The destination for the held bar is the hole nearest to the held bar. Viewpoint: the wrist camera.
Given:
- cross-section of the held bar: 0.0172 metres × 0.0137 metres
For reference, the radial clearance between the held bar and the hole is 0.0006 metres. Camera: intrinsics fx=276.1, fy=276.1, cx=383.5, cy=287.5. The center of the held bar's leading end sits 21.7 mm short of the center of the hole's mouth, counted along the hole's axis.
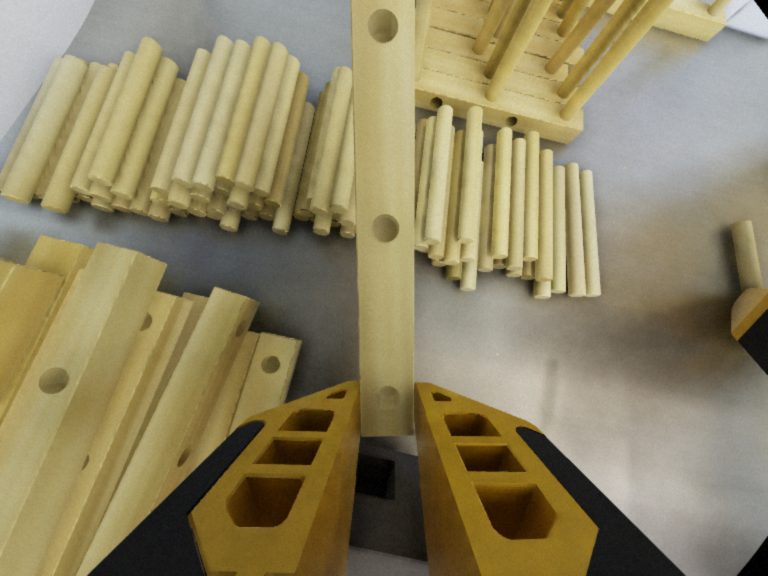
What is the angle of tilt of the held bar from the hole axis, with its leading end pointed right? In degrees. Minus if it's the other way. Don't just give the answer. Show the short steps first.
Leading end at [386, 423]
50 mm back along its center line: [385, 281]
If it were straight, that would be at [429, 293]
The difference has a component of 47.4 px left
At about 3.23 px/mm, that's 47.4 / 3.23 = 14.7 mm
Its back end leans asin(14.7 / 50) = 17° that way, so its leading end points right
=> +17
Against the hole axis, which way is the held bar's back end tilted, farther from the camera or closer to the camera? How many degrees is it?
Farther, 8°
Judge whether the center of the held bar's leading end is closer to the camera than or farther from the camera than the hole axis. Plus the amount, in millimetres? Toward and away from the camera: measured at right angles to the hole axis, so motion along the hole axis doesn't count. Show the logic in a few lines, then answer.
Leading end at [386, 423], hole at [370, 474]
Gap along the axis ≈ 21.7 mm
Pushed straight in, it lands at [372, 467]
Its miss has a component of 6.7 px farther from the camera
Scale that way ≈ 2.49 px/mm
Offset = 6.7 / 2.49 = 2.7 mm
=> Farther, 2.7 mm
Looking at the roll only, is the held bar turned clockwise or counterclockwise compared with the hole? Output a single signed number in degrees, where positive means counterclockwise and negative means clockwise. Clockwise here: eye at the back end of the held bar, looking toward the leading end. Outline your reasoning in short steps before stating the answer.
Across its leading end, its midline runs from [362, 424] to [411, 423]
Matched to the hole, that would run from [362, 423] to [411, 423]
So it's rolled about 2° counterclockwise
=> +2
